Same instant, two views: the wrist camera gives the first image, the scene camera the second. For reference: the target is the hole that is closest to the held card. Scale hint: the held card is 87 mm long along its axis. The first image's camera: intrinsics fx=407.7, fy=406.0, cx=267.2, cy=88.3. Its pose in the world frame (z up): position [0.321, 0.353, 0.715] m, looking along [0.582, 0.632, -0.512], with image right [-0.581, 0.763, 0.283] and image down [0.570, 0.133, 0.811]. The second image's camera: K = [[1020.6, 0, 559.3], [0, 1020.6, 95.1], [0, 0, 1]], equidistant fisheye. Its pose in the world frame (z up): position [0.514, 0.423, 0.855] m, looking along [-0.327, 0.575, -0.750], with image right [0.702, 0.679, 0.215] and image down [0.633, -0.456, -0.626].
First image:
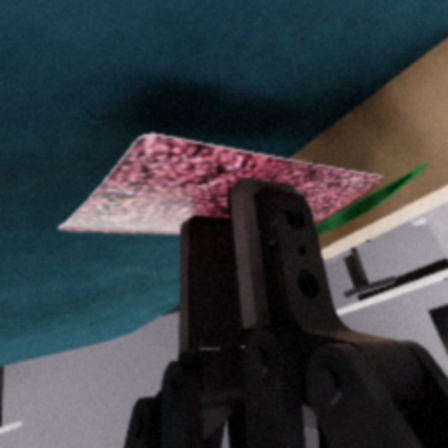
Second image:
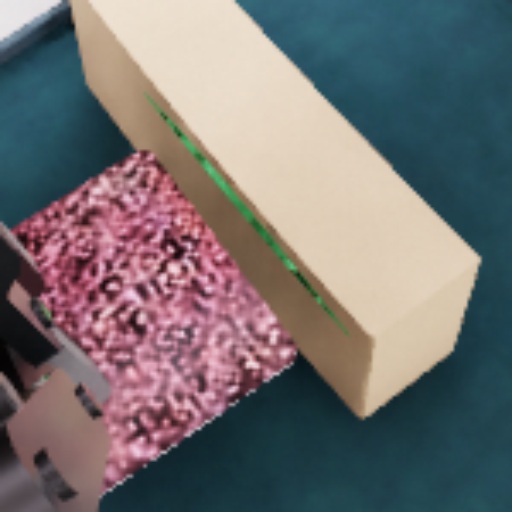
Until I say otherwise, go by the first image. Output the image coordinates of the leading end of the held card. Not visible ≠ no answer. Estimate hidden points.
(328, 212)
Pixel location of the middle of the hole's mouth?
(352, 212)
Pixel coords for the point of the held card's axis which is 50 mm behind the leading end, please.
(217, 203)
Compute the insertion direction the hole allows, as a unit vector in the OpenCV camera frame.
[0.76, 0.13, 0.63]
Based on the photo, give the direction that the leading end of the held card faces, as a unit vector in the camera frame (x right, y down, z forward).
[0.76, 0.24, 0.60]
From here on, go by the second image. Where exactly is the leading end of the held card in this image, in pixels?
(218, 242)
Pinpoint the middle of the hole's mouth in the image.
(236, 201)
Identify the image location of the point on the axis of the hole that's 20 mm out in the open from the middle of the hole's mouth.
(152, 253)
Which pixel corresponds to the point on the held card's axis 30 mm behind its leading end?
(91, 326)
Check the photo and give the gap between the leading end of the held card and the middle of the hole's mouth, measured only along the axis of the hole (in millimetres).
7.7 mm
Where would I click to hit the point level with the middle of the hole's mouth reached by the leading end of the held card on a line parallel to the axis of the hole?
(249, 222)
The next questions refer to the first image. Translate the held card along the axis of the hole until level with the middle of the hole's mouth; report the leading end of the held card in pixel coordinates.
(342, 211)
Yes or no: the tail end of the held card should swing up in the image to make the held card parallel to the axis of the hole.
No
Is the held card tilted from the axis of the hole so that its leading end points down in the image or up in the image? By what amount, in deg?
Down, 6°
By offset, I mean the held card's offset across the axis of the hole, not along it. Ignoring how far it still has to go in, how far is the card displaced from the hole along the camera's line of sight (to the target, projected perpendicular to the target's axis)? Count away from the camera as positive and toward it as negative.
+4.9 mm
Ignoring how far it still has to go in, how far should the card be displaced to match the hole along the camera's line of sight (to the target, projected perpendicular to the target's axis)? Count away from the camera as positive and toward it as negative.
-4.9 mm
